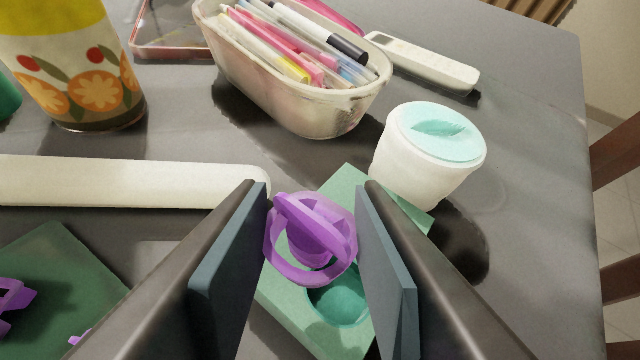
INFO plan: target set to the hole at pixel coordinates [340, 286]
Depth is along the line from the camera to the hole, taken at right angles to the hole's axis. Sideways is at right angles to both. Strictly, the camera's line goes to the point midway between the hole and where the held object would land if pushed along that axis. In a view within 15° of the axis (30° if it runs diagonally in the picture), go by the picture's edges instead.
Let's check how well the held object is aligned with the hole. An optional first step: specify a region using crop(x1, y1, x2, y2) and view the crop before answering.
crop(210, 140, 430, 360)
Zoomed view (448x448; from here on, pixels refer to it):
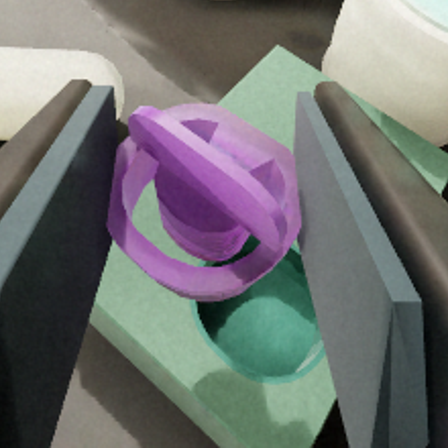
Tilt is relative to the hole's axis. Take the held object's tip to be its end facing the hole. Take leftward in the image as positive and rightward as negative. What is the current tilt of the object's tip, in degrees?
-6°
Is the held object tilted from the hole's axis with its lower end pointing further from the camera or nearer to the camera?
further
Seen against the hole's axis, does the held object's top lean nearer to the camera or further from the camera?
nearer
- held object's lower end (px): (204, 218)
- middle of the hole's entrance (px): (265, 297)
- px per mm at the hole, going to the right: 4.8
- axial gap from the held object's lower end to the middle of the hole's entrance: 35 mm
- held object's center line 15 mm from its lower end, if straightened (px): (217, 174)
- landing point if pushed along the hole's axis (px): (185, 284)
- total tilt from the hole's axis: 7°
